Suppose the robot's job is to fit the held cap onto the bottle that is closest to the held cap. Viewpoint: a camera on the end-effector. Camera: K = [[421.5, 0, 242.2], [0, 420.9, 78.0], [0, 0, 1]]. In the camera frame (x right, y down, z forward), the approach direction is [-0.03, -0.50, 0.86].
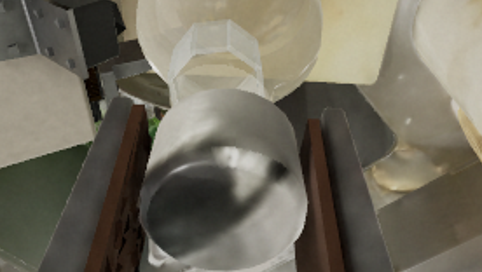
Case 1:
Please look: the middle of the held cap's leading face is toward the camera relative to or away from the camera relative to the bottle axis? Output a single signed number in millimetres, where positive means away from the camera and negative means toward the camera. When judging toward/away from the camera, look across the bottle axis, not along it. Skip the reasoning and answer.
3.4
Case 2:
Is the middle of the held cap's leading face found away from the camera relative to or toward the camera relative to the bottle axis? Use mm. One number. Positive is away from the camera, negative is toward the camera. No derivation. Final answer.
3.4
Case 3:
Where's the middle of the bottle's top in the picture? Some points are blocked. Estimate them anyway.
(216, 89)
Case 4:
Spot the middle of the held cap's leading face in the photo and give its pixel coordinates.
(225, 148)
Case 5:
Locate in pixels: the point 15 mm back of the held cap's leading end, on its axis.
(223, 201)
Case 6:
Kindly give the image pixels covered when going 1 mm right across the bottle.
4.1
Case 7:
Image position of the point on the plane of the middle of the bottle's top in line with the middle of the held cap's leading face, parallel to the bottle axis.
(226, 101)
